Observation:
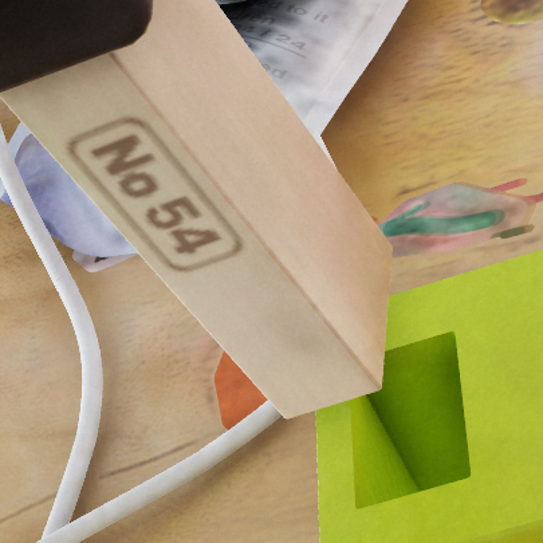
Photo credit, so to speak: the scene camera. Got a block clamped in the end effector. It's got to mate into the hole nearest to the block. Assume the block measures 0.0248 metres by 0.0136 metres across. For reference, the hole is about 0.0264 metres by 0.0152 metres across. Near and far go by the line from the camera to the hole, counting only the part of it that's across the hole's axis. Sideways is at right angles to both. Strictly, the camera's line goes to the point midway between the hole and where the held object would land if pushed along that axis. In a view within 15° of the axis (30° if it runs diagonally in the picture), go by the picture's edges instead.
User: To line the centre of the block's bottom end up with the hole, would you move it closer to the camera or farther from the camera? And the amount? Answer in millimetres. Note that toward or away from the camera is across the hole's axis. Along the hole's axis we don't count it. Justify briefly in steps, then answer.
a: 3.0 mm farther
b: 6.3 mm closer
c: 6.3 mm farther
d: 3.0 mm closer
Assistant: Leading end at (341, 331), hole at (406, 416)
Gap along the axis ≈ 12.5 mm
Pushed straight in, it lands at (376, 395)
Its miss has a component of 33.0 px farther from the camera
Scale that way ≈ 5.25 px/mm
Offset = 33.0 / 5.25 = 6.3 mm
Answer: b
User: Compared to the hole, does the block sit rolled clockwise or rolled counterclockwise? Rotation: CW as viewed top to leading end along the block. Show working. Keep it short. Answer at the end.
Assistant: Across its leading end, its midline runs from (294, 346) to (388, 316)
Matched to the hole, that would run from (294, 351) to (388, 311)
So it's rolled about 7° clockwise
Answer: clockwise
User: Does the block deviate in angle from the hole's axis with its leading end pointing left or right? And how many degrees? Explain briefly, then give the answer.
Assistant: Leading end at (341, 331)
30 mm back along its center line: (209, 166)
If it were straight, that would be at (242, 152)
The difference has a component of 35.9 px left
At about 8.86 px/mm, that's 35.9 / 8.86 = 4.1 mm
Its top leans asin(4.1 / 30) = 8° that way, so its leading end points right
Answer: right, 8°
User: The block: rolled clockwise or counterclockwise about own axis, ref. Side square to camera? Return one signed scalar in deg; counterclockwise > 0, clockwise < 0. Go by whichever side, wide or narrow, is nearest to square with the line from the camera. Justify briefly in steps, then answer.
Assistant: Across its leading end, its midline runs from (294, 346) to (388, 316)
Square to the camera, that would run from (298, 365) to (383, 298)
So it's rolled about 31° clockwise
Answer: -31
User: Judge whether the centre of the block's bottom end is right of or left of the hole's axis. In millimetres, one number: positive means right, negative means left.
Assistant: -2.2
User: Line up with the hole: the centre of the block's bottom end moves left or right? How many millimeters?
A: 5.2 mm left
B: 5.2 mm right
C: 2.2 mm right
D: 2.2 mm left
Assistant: C
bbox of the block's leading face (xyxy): [285, 246, 393, 421]
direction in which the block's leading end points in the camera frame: [0.42, 0.57, 0.70]
